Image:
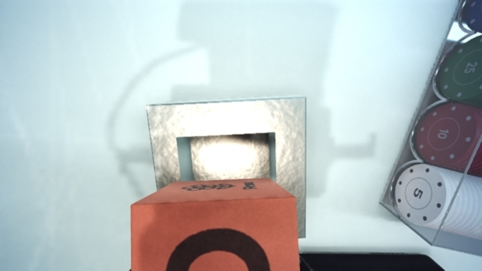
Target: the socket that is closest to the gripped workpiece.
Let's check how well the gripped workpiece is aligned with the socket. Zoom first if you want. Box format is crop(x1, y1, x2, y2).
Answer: crop(140, 61, 350, 271)
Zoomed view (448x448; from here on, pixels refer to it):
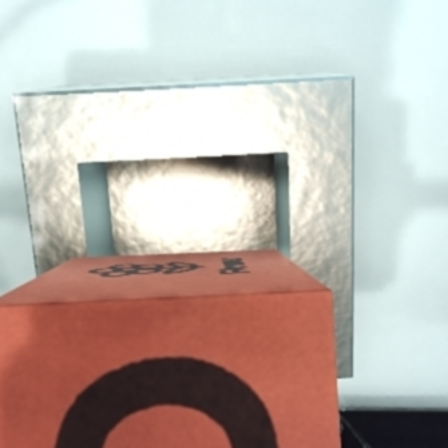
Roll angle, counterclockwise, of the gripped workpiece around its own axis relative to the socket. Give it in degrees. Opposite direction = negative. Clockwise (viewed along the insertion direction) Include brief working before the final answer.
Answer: Across its leading end, its midline runs from [74, 361] to [281, 350]
Matched to the socket, that would run from [74, 362] to [281, 348]
So it's rolled about 1° clockwise
So: -1
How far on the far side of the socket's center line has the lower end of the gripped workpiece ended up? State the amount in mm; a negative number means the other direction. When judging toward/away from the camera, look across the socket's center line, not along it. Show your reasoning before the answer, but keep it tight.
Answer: Leading end at [178, 355], socket at [188, 255]
Gap along the axis ≈ 11.9 mm
Pushed straight in, it lands at [181, 329]
Its miss has a component of 74.5 px away from the camera
Scale that way ≈ 3.54 px/mm
Offset = 74.5 / 3.54 = 21.0 mm
So: 21.0
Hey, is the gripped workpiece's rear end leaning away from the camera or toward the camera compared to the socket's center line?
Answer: toward
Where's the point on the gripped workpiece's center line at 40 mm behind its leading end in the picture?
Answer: [168, 438]
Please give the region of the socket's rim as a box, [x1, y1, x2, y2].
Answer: [76, 151, 292, 350]
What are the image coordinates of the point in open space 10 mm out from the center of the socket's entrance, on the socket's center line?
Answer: [186, 271]
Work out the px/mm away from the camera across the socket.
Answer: 3.7
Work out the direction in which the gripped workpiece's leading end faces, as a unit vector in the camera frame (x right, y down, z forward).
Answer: [-0.03, 0.07, 1.00]
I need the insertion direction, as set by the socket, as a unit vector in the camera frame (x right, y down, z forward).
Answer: [0.00, -0.20, 0.98]
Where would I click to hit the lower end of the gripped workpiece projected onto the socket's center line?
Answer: [186, 274]
